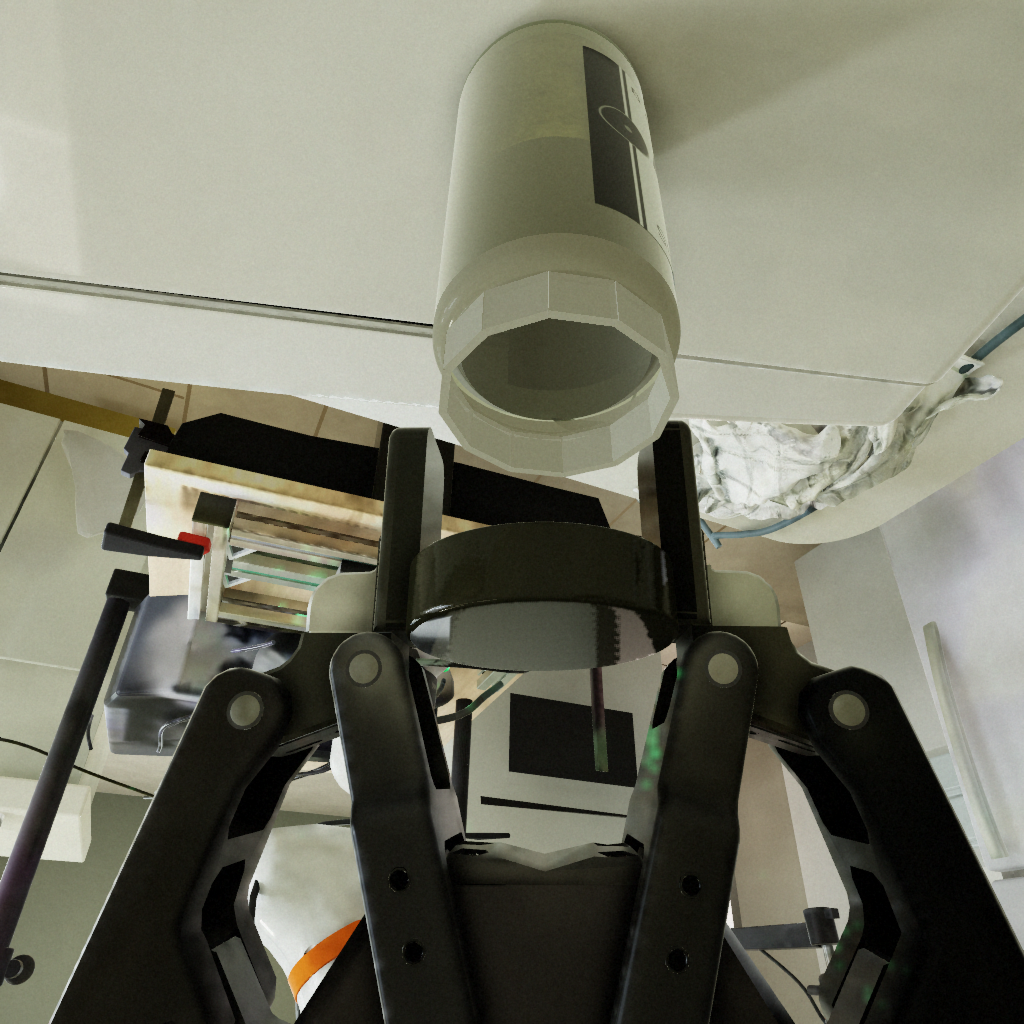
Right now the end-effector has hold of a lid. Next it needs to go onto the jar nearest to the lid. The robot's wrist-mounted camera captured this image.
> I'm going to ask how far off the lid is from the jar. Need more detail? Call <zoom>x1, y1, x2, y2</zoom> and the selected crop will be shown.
<zoom>330, 310, 800, 780</zoom>
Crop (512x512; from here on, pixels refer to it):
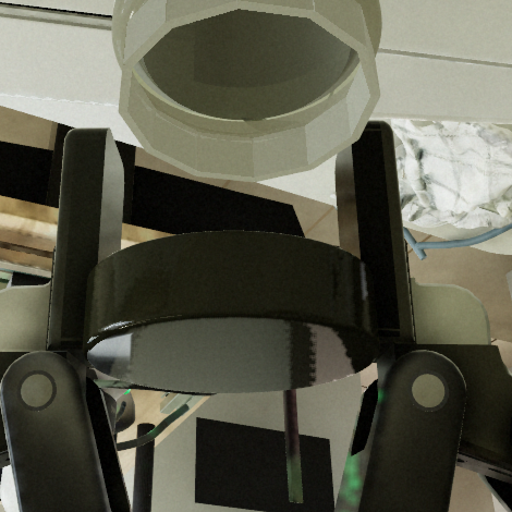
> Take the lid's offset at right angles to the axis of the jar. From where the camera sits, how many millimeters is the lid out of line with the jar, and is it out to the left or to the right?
3 mm, to the left
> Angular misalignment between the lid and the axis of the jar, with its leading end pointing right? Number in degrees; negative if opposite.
0
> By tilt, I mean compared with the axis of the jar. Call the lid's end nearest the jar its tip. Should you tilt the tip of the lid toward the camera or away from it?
away
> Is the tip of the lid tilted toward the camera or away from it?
toward
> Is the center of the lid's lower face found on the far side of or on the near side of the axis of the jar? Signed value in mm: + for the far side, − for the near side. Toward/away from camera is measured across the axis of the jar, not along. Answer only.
+22
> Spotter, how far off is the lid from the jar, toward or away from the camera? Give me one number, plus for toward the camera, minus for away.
-22 mm
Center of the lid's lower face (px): [229, 288]
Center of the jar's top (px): [247, 103]
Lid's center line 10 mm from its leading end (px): [230, 350]
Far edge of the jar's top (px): [246, 181]
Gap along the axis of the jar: 19 mm
